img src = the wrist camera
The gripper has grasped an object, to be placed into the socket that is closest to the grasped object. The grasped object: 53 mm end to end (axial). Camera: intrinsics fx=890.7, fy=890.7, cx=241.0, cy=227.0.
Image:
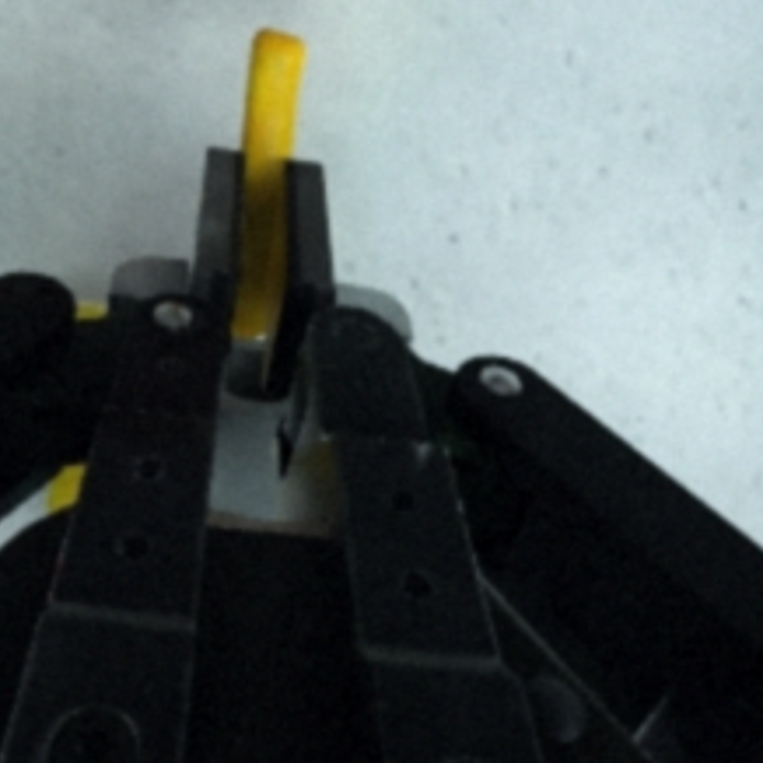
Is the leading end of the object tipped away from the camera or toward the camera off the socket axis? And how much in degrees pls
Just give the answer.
toward, 9°
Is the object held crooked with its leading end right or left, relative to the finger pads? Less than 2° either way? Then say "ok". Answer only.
ok
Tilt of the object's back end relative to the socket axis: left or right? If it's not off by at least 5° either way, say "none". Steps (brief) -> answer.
Leading end at (236, 331)
50 mm back along its center line: (280, 50)
If it were straight, that would be at (293, 58)
The difference has a component of 16.0 px left
At about 6.11 px/mm, that's 16.0 / 6.11 = 2.6 mm
Its back end leans asin(2.6 / 50) = 3° that way, so its leading end points right
So: none
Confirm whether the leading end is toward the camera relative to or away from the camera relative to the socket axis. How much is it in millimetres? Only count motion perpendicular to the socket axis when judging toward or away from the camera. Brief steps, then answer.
Leading end at (236, 331), socket at (254, 373)
Gap along the axis ≈ 9.2 mm
Pushed straight in, it lands at (227, 374)
Its miss has a component of 6.7 px toward the camera
Scale that way ≈ 2.8 px/mm
Offset = 6.7 / 2.8 = 2.4 mm
So: toward, 2.4 mm
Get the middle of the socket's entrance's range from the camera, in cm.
16.8 cm
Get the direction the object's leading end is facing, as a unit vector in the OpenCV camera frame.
[-0.15, 0.97, 0.21]
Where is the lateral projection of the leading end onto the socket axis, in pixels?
(263, 330)
